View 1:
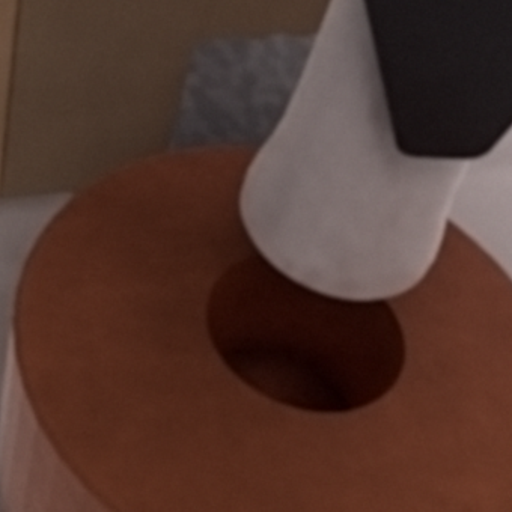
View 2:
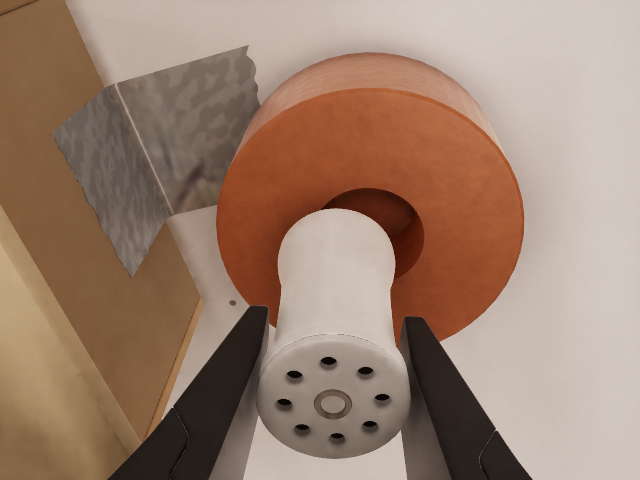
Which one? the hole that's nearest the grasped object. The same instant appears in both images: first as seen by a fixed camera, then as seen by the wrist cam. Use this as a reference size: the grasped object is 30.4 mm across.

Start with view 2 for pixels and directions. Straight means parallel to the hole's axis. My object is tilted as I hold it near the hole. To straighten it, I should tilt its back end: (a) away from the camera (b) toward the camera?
a
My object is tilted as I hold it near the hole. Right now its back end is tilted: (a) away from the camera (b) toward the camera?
b
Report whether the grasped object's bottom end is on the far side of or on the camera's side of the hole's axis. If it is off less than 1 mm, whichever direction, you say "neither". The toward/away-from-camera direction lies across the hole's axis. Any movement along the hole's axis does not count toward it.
Camera's side
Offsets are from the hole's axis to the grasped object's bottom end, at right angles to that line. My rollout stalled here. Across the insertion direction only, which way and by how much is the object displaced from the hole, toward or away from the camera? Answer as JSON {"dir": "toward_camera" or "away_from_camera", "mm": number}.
{"dir": "toward_camera", "mm": 1.6}
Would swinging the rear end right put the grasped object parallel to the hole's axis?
No
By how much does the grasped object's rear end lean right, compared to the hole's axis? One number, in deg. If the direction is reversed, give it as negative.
1.7
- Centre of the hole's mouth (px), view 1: (307,326)
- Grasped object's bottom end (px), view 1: (334,227)
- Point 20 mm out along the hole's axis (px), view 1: (346,234)
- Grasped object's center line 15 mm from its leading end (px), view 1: (369,154)
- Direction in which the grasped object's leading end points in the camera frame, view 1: [-0.32, 0.70, 0.64]
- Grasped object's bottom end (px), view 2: (336,257)
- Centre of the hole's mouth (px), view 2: (367,238)
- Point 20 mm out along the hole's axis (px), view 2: (367,277)
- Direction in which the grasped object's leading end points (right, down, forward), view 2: [0.03, -0.47, 0.88]
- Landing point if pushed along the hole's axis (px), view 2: (338,232)
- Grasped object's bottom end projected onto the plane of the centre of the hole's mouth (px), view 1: (310,287)
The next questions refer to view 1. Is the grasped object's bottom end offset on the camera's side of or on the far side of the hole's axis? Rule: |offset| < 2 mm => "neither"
Far side
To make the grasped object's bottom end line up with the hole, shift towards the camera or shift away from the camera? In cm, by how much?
0.82 cm towards
